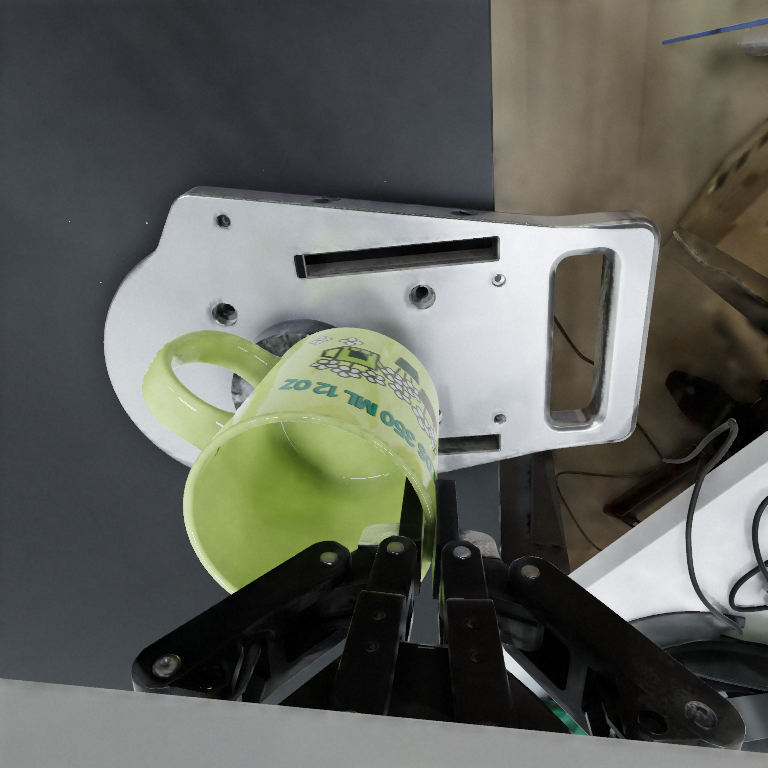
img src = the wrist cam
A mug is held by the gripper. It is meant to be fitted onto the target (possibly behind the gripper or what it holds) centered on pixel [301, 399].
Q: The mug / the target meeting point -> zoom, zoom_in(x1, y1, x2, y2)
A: zoom_in(200, 310, 570, 680)
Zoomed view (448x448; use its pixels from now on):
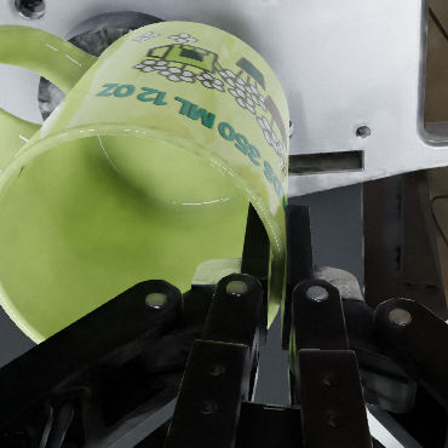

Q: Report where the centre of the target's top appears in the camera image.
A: (122, 107)

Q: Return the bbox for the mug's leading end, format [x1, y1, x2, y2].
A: [83, 20, 288, 209]

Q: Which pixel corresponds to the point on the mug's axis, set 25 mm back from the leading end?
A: (173, 148)

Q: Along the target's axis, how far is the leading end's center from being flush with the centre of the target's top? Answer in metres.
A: 0.0105 m

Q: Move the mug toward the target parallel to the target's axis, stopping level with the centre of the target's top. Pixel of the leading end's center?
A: (186, 106)

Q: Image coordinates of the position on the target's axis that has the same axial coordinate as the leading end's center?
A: (118, 121)

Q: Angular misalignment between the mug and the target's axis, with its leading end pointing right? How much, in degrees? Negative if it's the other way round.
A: 6

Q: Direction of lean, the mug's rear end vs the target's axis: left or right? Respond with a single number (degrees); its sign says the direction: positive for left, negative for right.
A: 6

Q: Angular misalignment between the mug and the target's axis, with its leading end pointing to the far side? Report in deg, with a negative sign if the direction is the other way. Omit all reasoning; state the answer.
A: 6

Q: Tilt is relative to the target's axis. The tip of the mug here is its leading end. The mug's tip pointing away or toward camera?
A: away

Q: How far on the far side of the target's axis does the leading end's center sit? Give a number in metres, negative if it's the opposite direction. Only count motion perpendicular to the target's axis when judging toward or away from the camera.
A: -0.0075
